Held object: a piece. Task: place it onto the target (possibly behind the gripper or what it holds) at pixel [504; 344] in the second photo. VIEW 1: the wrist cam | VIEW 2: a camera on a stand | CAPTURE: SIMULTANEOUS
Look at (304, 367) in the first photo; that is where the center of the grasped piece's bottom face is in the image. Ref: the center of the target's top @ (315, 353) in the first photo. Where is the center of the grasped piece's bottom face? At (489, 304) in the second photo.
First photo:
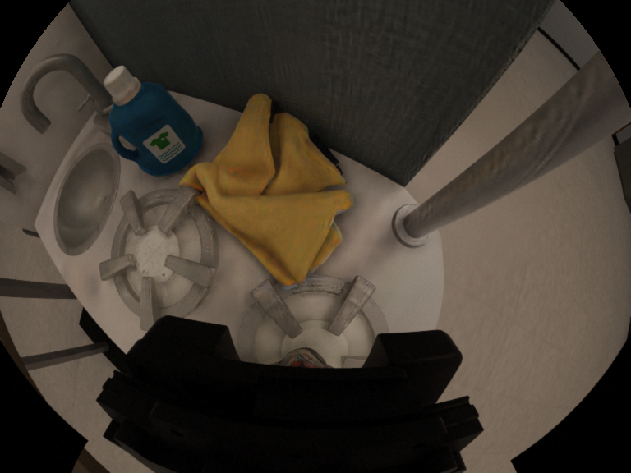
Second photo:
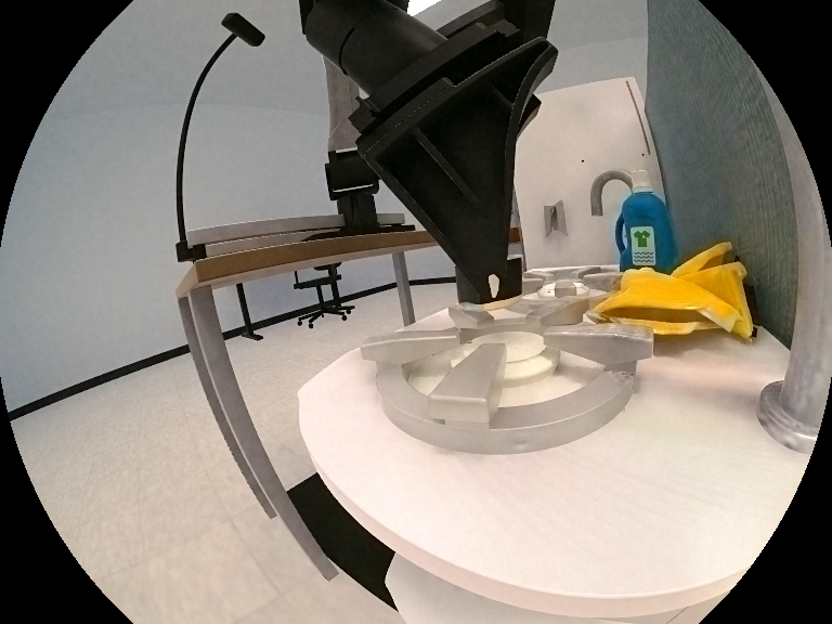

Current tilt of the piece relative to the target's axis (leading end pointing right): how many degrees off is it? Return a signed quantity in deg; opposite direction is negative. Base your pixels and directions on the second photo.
1

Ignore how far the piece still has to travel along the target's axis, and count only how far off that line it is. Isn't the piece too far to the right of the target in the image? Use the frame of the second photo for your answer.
No

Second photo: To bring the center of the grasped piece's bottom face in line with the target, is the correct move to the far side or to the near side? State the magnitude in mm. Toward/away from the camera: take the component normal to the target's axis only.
Near side, 8.3 mm

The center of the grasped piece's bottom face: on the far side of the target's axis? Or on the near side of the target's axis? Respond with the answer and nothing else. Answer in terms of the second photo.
Far side

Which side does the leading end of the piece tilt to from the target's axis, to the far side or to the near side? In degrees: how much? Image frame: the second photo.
Near side, 1°
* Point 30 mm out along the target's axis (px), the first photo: (317, 366)
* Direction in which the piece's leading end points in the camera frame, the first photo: [-0.03, 0.17, 0.98]
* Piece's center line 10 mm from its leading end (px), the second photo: (486, 285)
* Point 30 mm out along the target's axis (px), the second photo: (498, 284)
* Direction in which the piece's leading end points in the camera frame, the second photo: [0.18, 0.97, 0.17]
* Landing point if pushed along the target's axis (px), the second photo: (493, 340)
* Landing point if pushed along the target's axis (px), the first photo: (304, 359)
